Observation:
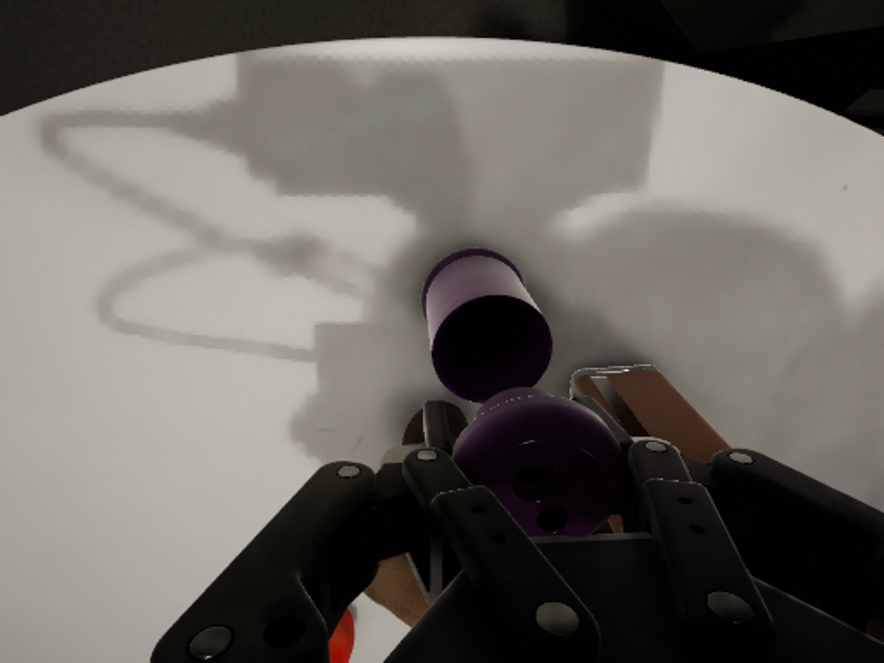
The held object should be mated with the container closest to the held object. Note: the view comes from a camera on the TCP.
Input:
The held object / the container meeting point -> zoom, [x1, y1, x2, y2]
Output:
[310, 230, 600, 520]
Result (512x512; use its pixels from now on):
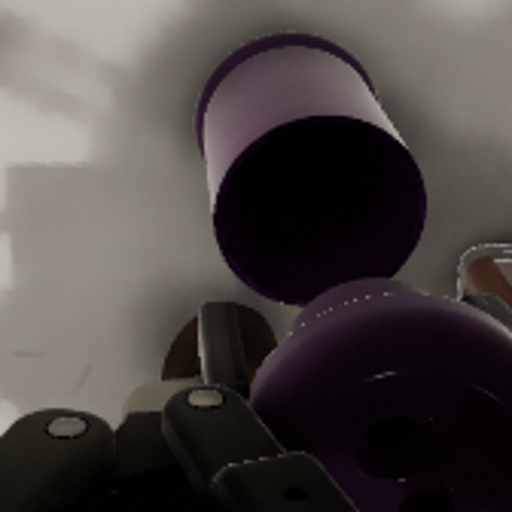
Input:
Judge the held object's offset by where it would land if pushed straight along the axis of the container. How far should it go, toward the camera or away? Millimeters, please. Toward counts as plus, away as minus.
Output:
+10 mm
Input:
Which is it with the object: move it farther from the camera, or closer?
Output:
Move it closer to the camera, 10 mm.
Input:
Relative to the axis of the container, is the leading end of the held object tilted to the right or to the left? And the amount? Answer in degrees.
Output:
1° right
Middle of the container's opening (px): [320, 216]
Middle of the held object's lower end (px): [368, 351]
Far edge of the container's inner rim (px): [349, 295]
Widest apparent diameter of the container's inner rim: 200 px
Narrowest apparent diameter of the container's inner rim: 174 px
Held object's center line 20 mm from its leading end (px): [393, 429]
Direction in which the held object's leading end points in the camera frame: [-0.05, -0.41, 0.91]
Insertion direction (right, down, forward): [-0.07, -0.41, 0.91]
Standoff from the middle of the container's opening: 33 mm
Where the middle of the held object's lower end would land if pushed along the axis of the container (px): [334, 257]
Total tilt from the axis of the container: 1°
